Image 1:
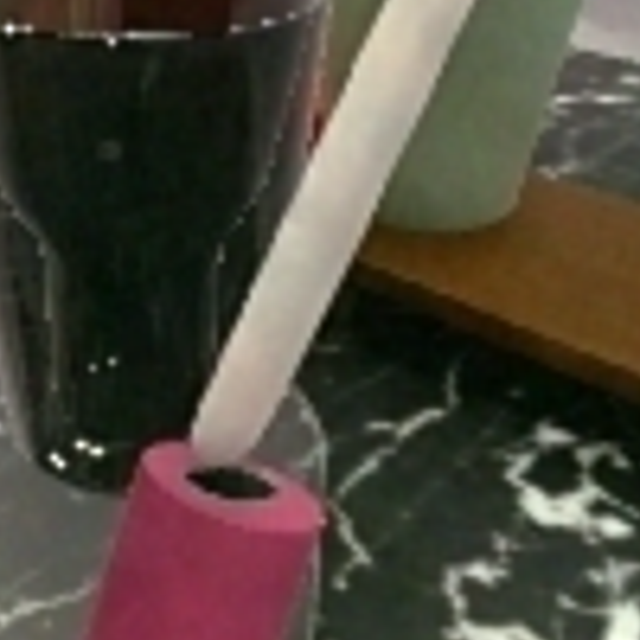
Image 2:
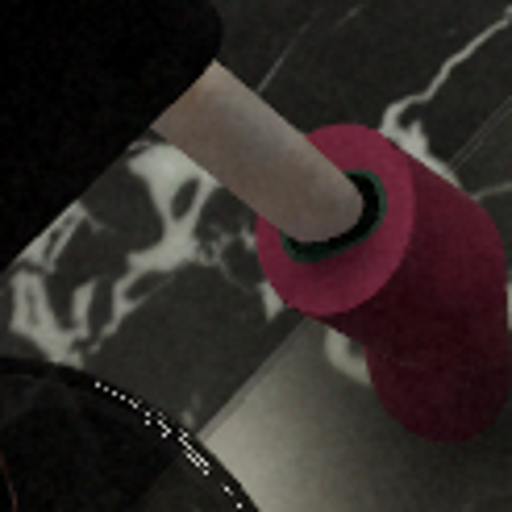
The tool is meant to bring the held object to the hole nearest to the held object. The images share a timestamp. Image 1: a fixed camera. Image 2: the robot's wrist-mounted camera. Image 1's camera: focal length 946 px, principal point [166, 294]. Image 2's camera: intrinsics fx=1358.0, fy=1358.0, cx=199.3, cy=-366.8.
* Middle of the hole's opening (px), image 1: [233, 483]
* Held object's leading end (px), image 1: [212, 460]
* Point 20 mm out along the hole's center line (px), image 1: [274, 359]
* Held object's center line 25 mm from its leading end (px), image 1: [281, 314]
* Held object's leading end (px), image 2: [340, 226]
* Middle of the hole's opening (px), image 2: [331, 215]
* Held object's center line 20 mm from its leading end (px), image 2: [266, 164]
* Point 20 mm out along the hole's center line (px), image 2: [260, 171]
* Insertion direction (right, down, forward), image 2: [0.58, 0.57, 0.59]
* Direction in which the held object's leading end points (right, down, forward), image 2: [0.58, 0.66, 0.47]
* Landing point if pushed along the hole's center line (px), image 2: [347, 231]
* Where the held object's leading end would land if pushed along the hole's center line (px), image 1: [208, 474]
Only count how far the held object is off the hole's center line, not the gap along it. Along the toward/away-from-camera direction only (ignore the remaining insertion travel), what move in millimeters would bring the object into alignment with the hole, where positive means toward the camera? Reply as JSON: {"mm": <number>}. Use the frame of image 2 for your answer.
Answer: {"mm": -3.9}
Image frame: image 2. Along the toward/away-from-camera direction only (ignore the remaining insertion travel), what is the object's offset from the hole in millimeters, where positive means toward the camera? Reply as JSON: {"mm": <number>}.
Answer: {"mm": 3.9}
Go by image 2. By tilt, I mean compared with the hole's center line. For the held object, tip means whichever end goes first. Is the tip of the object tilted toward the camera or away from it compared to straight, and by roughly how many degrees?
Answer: Toward the camera, 6°
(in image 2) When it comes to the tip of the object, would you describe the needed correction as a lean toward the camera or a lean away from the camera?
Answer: Away
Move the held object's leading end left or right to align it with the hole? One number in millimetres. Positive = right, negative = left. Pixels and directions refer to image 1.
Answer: 3.9
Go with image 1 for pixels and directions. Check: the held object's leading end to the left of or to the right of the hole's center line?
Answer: Left
